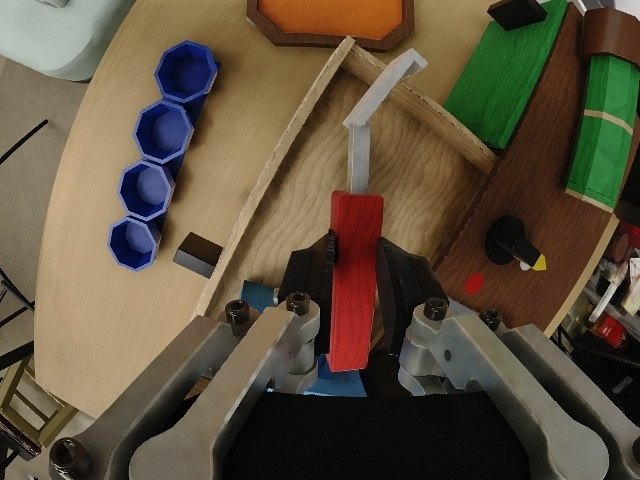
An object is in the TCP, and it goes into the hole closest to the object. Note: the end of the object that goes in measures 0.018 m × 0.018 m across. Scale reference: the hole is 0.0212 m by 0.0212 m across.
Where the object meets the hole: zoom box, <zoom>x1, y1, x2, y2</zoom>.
<zoom>250, 220, 480, 450</zoom>
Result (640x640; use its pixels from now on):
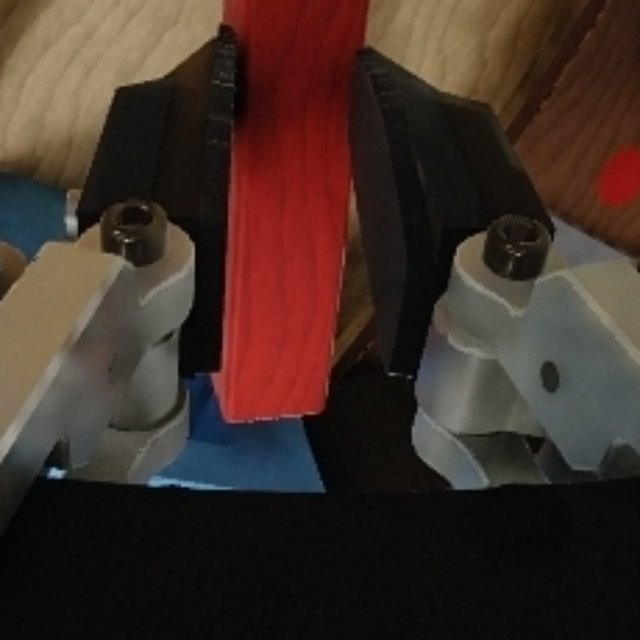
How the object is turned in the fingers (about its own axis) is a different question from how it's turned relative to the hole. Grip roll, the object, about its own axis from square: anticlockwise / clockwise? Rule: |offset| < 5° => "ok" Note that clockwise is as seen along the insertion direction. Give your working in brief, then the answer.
Across its leading end, its midline runs from [214, 396] to [312, 387]
Square in the fingers, that would run from [214, 390] to [314, 393]
So it's rolled about 12° anticlockwise
So: anticlockwise
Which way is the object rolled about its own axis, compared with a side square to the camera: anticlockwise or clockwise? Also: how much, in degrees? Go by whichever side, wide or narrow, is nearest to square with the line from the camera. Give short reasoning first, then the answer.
Across its leading end, its midline runs from [214, 396] to [312, 387]
Square to the camera, that would run from [214, 387] to [314, 395]
So it's rolled about 16° anticlockwise
So: 16° anticlockwise
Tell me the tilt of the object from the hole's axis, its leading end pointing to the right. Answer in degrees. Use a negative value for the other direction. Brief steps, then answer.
Leading end at [264, 392]
50 mm back along its center line: [285, 132]
If it were straight, that would be at [389, 152]
The difference has a component of 102.4 px to the left
At about 6.43 px/mm, that's 102.4 / 6.43 = 15.9 mm
Its rear end leans asin(15.9 / 50) = 19° that way, so its leading end points to the right
So: 19
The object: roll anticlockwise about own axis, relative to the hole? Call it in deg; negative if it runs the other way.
1
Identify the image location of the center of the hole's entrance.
[174, 398]
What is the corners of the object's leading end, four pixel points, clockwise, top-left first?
[206, 367], [300, 358], [326, 417], [224, 428]
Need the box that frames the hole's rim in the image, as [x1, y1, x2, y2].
[116, 351, 237, 447]
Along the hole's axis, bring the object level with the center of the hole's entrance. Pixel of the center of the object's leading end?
[243, 429]
